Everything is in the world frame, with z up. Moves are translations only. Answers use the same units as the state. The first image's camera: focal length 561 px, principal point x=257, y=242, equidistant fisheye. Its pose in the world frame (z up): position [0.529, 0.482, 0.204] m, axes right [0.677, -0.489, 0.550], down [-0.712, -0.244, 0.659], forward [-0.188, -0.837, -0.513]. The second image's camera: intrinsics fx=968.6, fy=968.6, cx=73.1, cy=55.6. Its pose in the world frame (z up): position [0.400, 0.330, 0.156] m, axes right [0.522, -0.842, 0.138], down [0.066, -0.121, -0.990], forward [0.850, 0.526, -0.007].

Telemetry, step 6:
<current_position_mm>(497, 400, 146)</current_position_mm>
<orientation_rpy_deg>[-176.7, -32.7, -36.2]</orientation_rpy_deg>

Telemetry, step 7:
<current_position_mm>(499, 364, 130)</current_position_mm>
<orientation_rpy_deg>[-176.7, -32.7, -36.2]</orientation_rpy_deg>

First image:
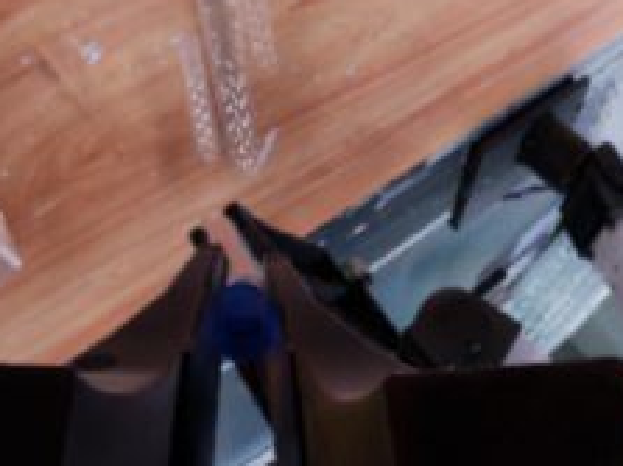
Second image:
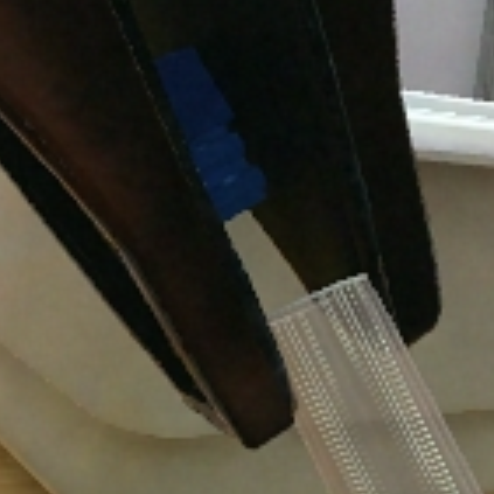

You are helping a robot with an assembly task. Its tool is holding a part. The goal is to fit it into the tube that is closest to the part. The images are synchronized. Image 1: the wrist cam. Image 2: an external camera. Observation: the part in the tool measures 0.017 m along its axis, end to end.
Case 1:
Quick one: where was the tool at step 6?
(497, 400, 146)

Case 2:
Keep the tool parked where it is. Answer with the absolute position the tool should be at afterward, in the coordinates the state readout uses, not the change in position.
(499, 364, 130)
